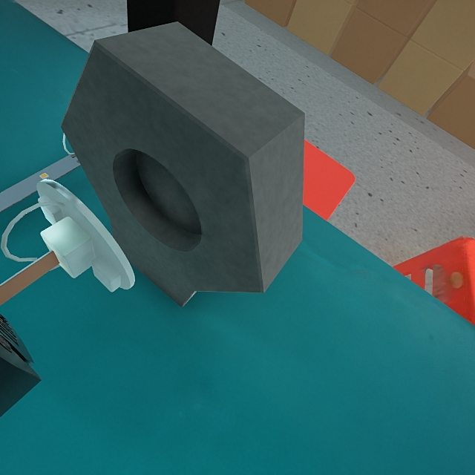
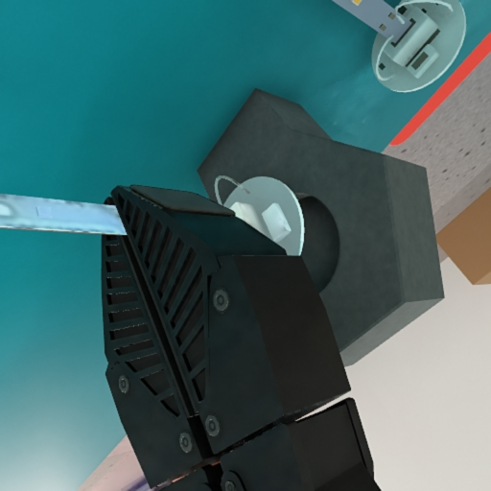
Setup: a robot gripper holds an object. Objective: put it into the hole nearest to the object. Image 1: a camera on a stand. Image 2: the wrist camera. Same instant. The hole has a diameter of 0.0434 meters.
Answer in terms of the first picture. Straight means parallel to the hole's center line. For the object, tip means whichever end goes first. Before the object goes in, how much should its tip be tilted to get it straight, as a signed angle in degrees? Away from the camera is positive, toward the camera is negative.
+3°

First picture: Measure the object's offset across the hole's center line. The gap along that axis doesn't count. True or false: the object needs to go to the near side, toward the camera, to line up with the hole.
True

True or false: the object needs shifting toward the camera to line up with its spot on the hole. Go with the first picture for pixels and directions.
True

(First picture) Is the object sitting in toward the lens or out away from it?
out

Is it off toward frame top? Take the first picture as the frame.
Yes
